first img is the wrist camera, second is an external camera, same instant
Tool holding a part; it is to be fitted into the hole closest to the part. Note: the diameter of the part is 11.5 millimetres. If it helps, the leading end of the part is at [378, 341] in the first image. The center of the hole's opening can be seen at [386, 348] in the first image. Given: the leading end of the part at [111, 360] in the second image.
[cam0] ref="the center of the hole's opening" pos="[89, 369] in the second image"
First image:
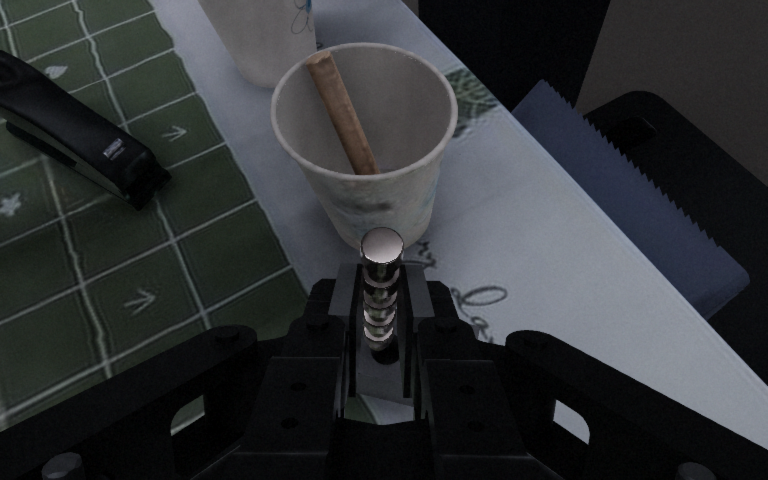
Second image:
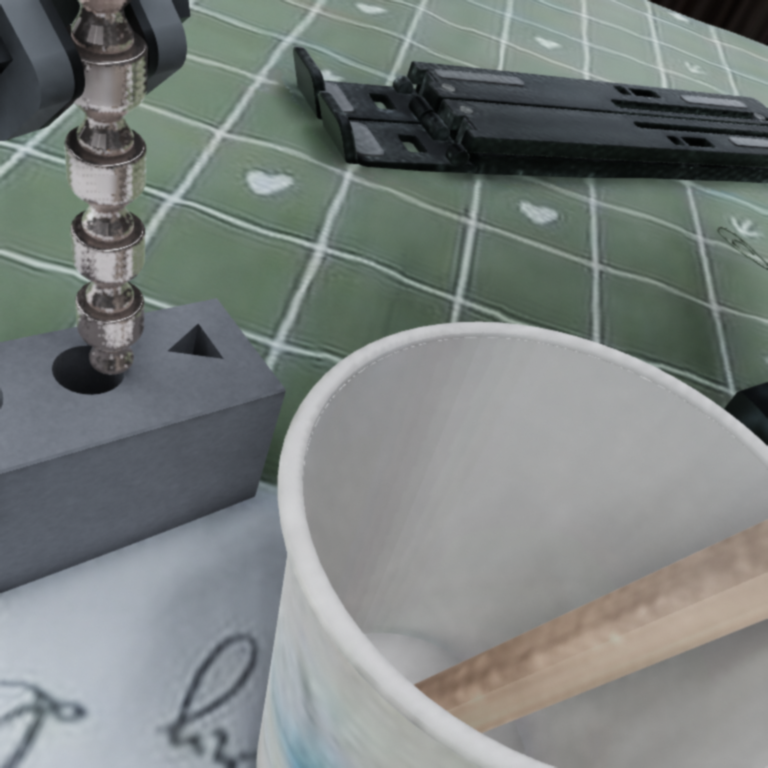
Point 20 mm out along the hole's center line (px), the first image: [382, 331]
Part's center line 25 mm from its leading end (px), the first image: [379, 318]
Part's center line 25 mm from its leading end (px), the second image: [109, 258]
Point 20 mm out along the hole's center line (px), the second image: [94, 287]
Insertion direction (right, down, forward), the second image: [-0.28, 0.70, 0.66]
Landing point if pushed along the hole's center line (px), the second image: [110, 369]
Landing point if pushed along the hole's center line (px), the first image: [378, 343]

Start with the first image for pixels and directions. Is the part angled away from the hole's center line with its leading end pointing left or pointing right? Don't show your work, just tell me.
Left

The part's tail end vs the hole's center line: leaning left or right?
Right

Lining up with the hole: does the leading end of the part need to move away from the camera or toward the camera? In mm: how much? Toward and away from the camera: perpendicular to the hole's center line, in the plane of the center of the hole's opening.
Toward, 2.8 mm

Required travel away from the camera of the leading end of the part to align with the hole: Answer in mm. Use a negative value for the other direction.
-2.8

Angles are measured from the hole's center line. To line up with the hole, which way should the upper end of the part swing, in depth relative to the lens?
Away from the lens
